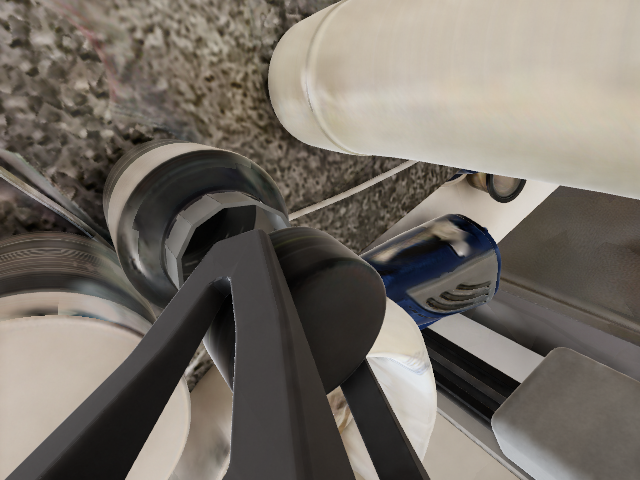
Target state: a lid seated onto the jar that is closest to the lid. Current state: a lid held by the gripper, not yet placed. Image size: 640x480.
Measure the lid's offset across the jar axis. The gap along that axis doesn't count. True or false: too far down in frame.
True
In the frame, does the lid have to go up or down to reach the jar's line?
It has to go up in the frame.
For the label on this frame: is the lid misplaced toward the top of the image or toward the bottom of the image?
Bottom
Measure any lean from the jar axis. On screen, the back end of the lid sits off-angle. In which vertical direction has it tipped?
Down
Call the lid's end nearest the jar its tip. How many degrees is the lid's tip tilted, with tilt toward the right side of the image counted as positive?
-4°
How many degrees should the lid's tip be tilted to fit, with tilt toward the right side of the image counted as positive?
4°
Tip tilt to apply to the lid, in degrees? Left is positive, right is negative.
-4°
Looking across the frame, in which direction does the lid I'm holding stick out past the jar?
To the right.
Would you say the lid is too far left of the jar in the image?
No
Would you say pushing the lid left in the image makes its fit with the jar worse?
No
